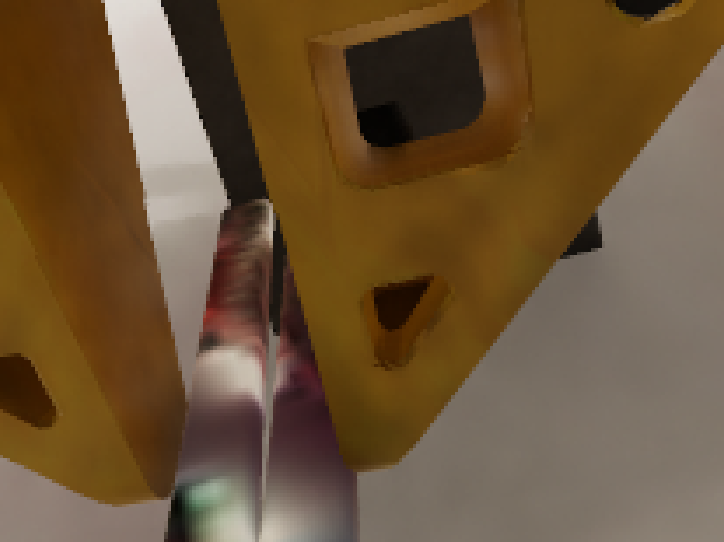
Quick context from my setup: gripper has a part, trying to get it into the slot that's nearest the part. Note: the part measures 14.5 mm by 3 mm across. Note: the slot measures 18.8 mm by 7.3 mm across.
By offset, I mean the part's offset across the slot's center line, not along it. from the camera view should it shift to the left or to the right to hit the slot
to the right
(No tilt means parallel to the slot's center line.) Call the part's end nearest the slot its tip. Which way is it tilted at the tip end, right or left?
right
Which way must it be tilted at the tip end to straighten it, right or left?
left
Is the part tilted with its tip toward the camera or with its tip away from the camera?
It's tilted 8° with its tip away from the camera.
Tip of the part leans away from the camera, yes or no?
Yes
